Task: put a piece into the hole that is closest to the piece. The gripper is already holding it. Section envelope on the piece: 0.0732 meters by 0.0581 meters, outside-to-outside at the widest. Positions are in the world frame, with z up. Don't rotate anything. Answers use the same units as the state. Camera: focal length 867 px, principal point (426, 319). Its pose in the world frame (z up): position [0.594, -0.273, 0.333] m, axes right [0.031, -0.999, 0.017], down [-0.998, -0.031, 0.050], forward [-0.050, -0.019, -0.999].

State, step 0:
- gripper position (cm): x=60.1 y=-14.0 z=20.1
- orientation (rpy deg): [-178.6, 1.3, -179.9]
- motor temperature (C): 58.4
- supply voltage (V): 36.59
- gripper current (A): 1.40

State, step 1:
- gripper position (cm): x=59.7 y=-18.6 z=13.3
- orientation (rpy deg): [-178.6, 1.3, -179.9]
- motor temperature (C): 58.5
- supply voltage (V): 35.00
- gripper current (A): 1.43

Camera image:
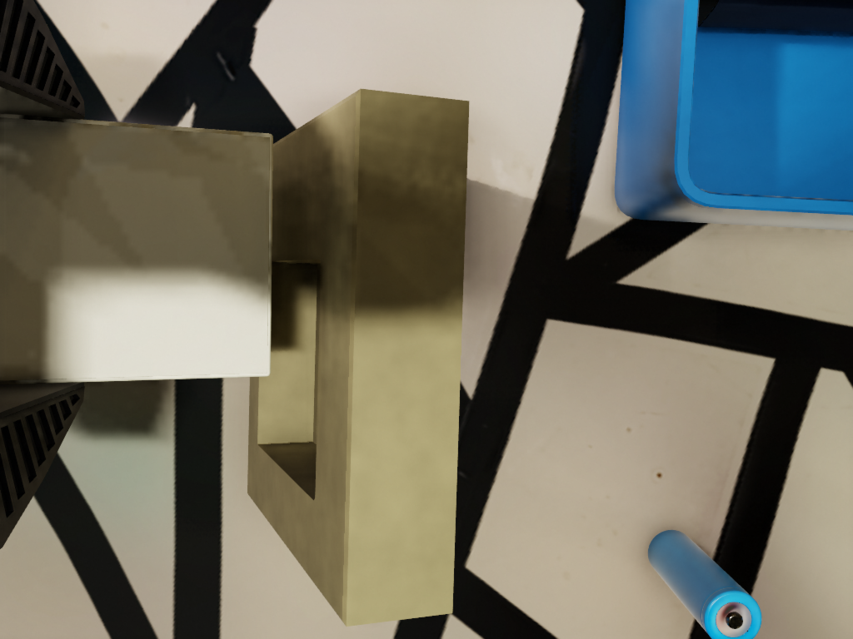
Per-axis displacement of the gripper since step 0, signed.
x=-0.4 y=-4.6 z=-6.8
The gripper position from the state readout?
x=59.7 y=-18.6 z=13.3
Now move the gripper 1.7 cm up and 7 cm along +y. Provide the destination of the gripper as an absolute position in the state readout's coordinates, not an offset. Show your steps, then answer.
Now at x=59.7 y=-18.6 z=13.3
Move by x=0.0 y=7.0 z=1.7
x: 59.7 + 0.0 = 59.7
y: -18.6 + 7.0 = -11.6
z: 13.3 + 1.7 = 15.0
Final answer: x=59.7 y=-11.6 z=15.0
